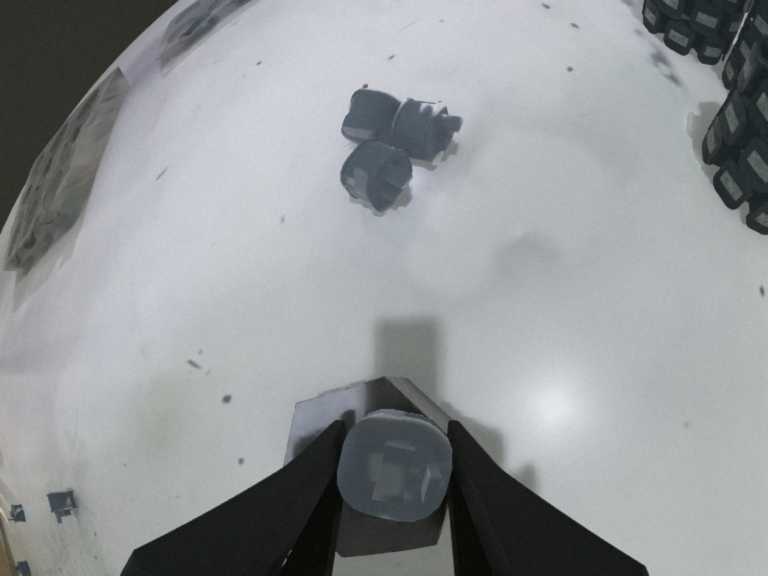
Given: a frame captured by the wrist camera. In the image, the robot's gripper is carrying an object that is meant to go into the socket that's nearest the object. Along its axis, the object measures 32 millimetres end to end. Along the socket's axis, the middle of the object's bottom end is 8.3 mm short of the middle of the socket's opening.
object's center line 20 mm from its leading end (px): (394, 471)
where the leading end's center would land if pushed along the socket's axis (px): (403, 451)
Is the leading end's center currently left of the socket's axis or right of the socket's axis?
right
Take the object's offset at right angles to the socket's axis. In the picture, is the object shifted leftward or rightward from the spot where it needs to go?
It's shifted rightward.
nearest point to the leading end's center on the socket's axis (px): (352, 480)
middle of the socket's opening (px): (361, 475)
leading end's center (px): (397, 455)
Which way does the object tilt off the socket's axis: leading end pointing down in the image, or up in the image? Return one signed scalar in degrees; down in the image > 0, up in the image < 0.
-1
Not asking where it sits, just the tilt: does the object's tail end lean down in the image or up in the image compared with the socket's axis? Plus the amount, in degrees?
1° down
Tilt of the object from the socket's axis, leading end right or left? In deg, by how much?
13° left
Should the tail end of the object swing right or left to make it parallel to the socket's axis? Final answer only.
left
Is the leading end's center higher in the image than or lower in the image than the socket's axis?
higher
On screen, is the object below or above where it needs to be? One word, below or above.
above
